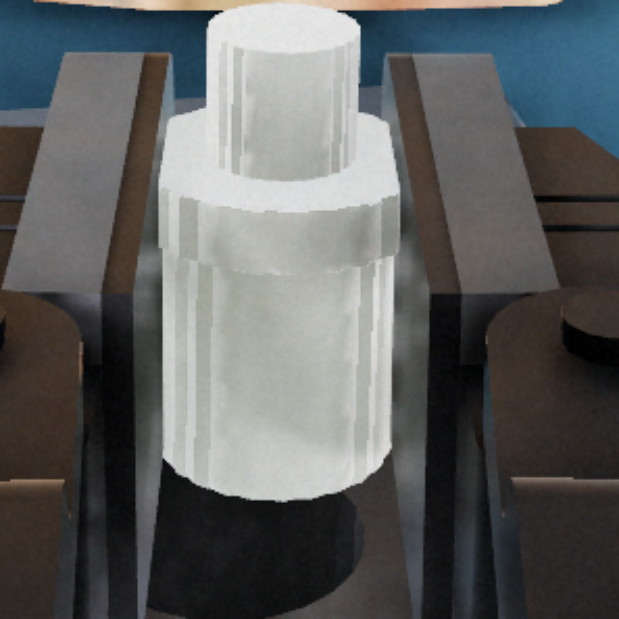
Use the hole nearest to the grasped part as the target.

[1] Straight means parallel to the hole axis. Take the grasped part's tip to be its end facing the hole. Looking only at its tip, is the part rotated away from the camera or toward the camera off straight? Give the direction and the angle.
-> Toward the camera, 5°

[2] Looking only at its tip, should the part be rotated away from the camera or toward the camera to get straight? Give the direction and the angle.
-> Away from the camera, 5°

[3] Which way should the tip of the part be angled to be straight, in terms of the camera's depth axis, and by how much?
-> Away from the camera, 5°

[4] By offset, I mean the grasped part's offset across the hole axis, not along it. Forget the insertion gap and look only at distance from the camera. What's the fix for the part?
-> Move it away from the camera.

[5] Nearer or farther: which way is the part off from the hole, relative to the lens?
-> Nearer

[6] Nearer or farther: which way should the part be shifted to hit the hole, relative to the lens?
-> Farther

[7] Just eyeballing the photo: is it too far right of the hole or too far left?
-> It's too far right.
